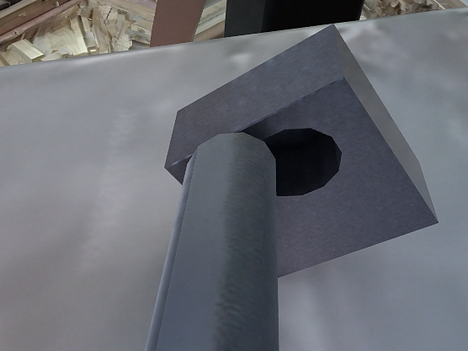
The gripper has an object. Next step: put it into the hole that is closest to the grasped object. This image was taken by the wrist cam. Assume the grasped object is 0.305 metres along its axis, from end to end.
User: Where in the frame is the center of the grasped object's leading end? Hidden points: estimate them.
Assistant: [230, 170]
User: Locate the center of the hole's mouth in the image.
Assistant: [293, 164]
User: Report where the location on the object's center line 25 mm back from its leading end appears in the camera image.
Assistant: [227, 208]
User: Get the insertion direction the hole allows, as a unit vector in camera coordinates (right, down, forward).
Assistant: [0.08, -0.65, 0.76]
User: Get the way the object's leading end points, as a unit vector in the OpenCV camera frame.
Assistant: [0.07, -0.51, 0.85]
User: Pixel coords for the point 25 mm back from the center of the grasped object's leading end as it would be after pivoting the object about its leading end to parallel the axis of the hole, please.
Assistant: [226, 217]
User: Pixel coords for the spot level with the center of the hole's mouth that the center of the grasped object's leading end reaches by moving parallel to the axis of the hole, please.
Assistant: [231, 158]
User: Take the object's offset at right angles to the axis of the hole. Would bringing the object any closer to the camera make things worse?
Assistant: Yes
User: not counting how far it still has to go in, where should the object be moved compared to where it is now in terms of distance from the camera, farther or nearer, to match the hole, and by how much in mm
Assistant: farther, 2.3 mm
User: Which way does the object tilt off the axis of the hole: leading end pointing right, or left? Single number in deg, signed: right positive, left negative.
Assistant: -1
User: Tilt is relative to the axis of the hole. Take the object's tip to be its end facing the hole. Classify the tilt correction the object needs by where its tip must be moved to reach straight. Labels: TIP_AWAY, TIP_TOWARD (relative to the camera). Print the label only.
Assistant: TIP_TOWARD
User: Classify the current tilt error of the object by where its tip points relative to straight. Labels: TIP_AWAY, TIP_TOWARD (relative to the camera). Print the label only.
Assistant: TIP_AWAY
